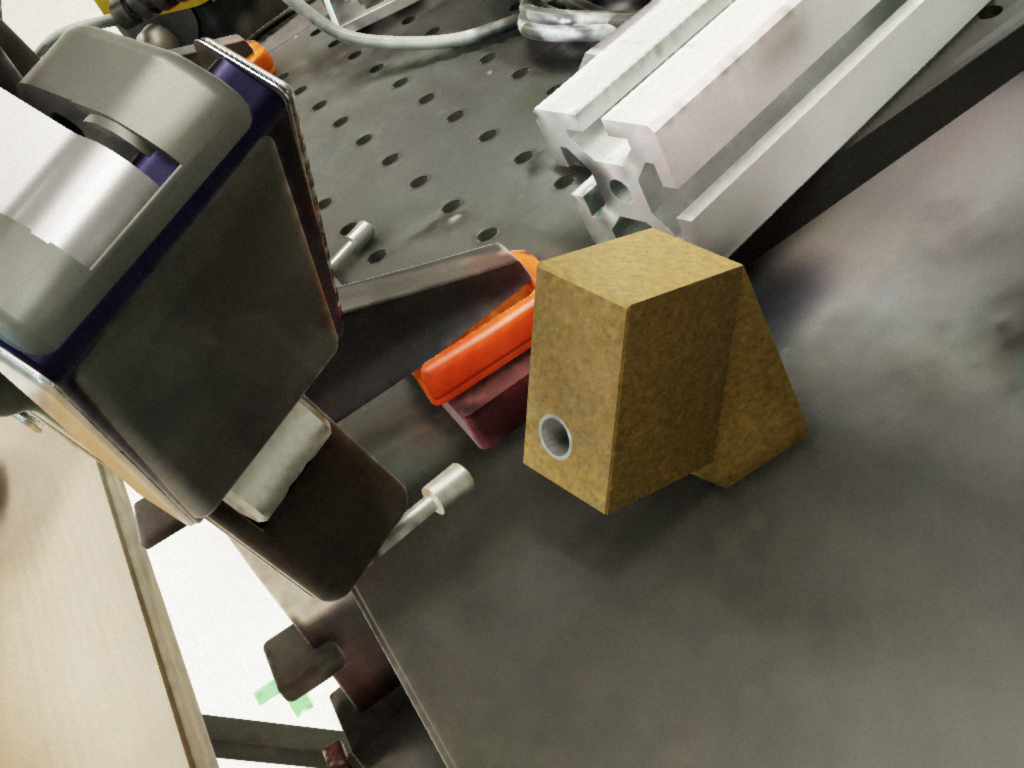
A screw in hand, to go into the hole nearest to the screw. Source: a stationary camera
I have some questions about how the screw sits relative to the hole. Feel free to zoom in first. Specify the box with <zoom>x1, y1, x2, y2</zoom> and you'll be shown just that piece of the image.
<zoom>320, 260, 640, 580</zoom>
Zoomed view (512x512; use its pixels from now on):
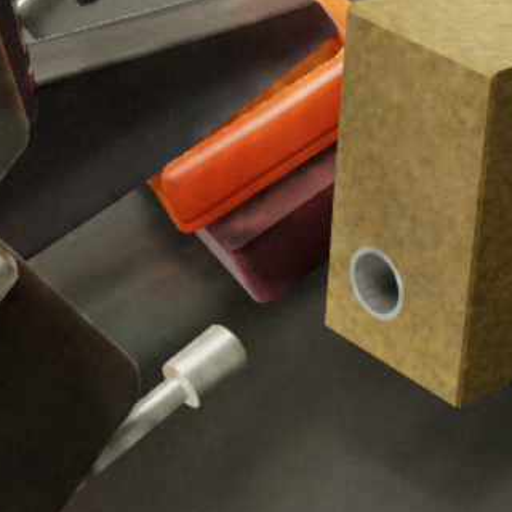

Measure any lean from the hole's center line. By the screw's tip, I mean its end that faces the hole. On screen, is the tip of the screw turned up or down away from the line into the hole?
up

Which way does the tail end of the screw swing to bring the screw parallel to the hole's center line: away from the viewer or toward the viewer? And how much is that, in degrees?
Toward, 13 degrees

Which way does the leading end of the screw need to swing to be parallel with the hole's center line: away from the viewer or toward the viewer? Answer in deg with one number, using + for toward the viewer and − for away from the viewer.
-13

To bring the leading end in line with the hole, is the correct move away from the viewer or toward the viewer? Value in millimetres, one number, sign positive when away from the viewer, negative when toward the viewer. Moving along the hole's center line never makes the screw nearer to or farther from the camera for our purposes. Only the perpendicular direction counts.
-0.4

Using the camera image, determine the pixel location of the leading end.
[231, 344]

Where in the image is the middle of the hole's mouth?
[376, 283]

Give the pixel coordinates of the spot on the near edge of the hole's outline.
[395, 275]

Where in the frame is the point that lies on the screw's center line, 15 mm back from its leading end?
[124, 432]

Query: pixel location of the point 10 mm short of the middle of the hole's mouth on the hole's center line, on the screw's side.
[309, 311]

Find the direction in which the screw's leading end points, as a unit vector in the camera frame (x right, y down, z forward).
[0.71, -0.57, 0.42]

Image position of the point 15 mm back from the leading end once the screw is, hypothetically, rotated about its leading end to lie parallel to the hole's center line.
[116, 393]

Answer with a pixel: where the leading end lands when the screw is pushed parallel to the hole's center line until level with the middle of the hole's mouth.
[374, 283]
